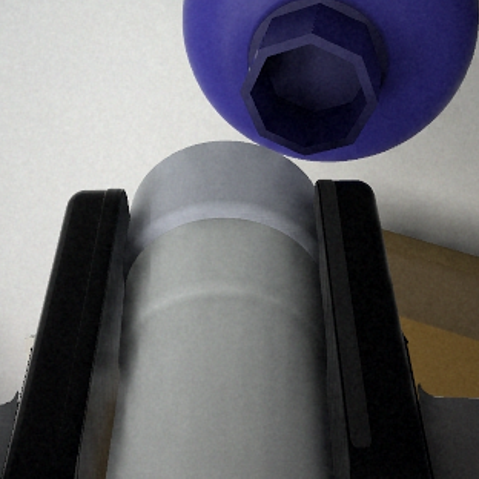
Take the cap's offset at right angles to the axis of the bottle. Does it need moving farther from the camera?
No.
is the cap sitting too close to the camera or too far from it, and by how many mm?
too far from the camera, 8.8 mm
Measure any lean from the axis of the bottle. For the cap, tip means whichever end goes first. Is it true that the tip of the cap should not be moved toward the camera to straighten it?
No
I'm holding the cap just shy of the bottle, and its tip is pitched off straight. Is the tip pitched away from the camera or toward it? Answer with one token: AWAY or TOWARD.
AWAY
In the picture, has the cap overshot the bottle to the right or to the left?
It has overshot to the left.
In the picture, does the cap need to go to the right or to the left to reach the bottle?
It needs to go to the right.
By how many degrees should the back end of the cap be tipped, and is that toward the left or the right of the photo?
10°, toward the left.
